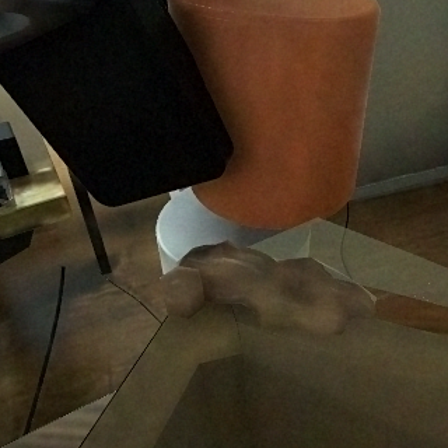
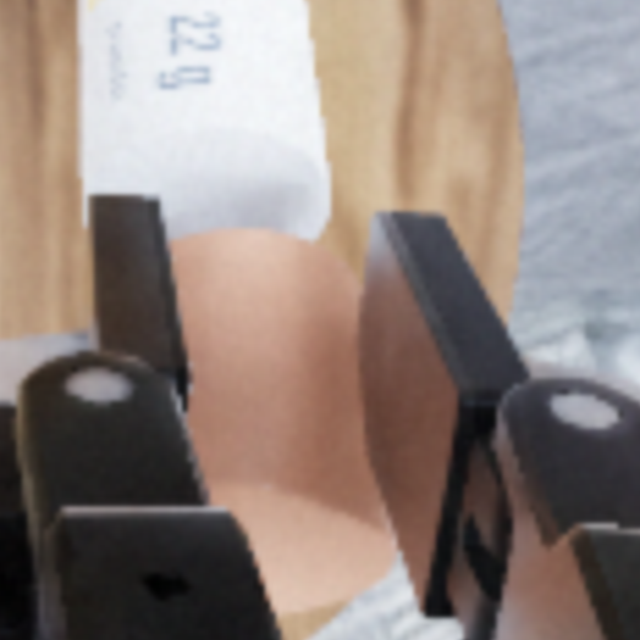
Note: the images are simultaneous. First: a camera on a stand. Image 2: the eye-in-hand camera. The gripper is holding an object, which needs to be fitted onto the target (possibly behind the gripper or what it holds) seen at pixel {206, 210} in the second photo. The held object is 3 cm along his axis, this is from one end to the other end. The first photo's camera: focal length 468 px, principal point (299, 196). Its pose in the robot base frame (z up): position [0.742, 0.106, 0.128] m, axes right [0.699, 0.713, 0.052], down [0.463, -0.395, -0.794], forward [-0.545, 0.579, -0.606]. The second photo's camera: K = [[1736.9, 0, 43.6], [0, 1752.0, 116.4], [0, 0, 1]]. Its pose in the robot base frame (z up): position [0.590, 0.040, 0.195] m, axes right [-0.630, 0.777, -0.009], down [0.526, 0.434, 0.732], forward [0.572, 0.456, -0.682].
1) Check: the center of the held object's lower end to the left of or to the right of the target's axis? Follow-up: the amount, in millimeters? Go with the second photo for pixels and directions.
2.1 mm right

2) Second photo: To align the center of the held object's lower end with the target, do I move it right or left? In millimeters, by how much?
2.1 mm left

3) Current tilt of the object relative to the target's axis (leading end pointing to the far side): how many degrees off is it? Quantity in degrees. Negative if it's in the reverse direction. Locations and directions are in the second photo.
0

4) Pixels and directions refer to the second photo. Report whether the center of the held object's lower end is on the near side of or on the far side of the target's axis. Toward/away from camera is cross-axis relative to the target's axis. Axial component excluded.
far side
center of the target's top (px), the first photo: (234, 219)
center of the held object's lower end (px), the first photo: (273, 175)
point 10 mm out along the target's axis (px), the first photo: (232, 172)
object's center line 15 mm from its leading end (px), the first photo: (275, 93)
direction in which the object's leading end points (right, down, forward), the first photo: [-0.06, 0.79, 0.62]
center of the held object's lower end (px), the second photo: (233, 308)
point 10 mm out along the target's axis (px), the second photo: (211, 284)
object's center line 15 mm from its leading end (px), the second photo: (241, 429)
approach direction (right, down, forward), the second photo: [0.01, -0.73, 0.68]
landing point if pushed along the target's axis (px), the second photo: (228, 246)
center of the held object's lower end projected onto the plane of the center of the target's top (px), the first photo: (272, 213)

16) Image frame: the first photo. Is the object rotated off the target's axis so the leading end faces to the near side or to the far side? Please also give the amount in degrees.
1° to the far side

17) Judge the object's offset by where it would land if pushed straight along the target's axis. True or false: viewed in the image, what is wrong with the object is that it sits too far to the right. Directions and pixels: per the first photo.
True
